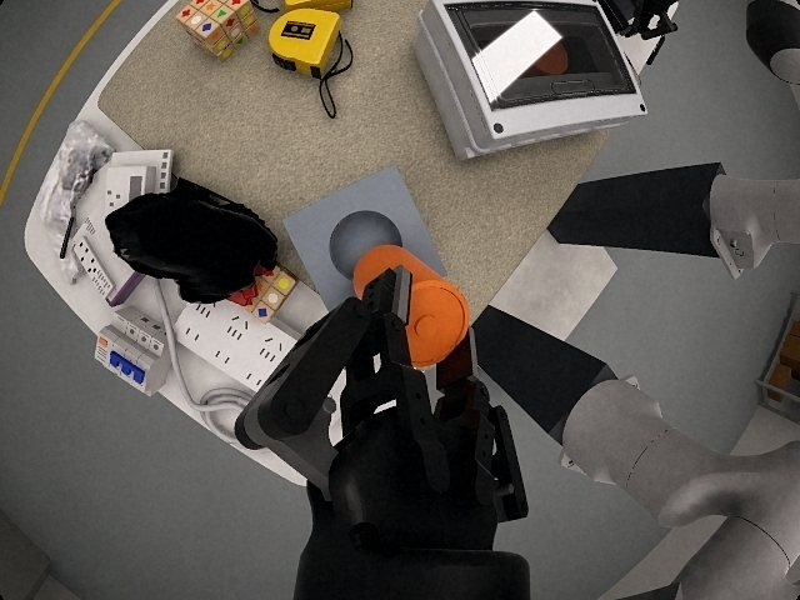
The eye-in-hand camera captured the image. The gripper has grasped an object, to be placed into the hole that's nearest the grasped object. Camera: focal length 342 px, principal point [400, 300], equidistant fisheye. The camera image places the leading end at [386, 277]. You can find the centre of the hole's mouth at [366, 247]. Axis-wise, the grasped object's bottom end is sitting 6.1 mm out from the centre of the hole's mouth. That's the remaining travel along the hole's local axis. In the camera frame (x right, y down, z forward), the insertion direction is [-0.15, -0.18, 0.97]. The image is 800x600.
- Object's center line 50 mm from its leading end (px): [408, 304]
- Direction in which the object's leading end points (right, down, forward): [-0.28, -0.36, 0.89]
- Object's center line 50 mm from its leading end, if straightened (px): [396, 287]
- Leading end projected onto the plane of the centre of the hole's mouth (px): [385, 277]
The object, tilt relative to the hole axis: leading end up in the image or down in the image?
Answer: Up
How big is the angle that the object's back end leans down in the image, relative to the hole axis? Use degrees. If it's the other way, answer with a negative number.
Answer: 11
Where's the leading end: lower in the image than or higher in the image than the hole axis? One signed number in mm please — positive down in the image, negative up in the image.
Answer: 21.9
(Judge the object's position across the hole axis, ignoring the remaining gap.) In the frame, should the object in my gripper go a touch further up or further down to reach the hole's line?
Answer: up
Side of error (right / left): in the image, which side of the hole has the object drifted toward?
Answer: Right
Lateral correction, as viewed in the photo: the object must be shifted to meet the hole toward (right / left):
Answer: Left
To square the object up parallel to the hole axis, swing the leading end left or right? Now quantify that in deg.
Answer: Right, 8 degrees
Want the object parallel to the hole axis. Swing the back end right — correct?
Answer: No
